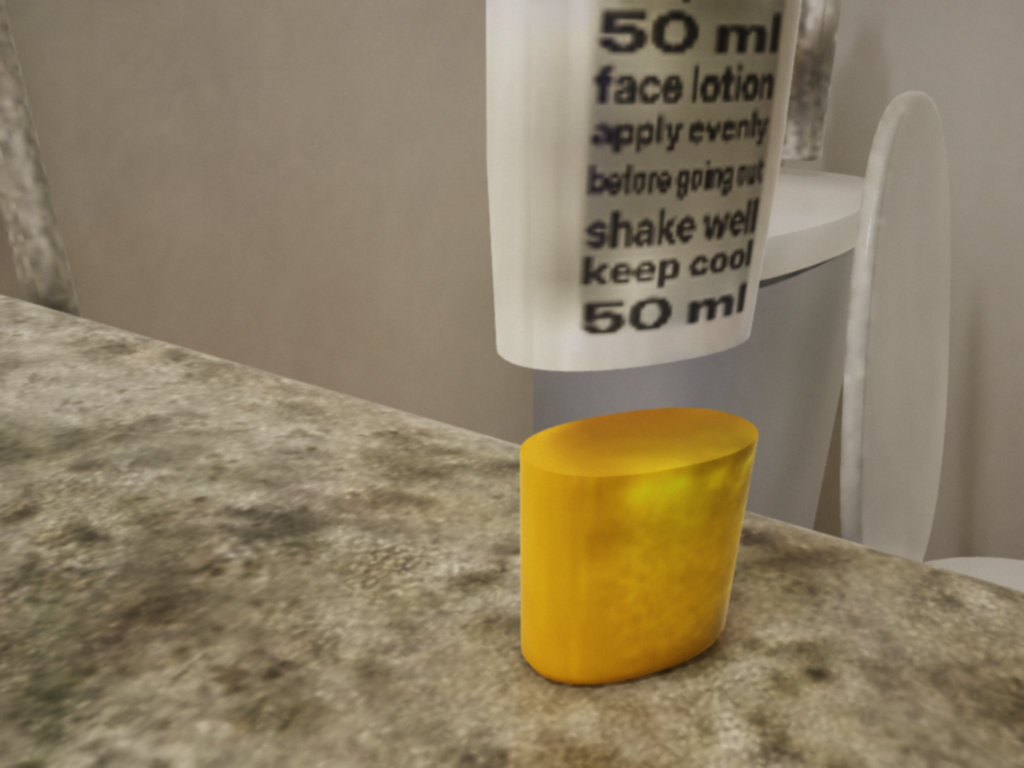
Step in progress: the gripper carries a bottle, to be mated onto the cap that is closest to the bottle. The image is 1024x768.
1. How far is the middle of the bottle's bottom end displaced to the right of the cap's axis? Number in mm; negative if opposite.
-3.4
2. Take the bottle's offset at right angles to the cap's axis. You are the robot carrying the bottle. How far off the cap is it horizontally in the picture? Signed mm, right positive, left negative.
-3.4 mm
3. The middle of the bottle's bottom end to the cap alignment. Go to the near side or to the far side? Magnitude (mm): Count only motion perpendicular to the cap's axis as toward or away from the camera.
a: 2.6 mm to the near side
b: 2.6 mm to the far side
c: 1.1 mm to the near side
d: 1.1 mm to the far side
b
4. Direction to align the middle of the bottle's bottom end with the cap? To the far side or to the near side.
Far side
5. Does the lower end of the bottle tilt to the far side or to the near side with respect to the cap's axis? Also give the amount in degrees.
0°
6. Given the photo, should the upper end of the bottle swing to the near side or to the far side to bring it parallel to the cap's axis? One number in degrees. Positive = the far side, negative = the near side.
0
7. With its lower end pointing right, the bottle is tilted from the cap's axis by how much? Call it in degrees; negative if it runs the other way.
1
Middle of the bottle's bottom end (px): (627, 339)
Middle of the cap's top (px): (642, 439)
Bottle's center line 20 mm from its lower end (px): (636, 196)
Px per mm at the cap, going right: 6.8
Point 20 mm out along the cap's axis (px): (654, 308)
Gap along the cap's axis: 15.9 mm
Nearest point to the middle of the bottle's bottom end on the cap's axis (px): (651, 336)
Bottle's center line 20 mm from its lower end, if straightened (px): (638, 196)
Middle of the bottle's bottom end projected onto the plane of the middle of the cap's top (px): (619, 444)
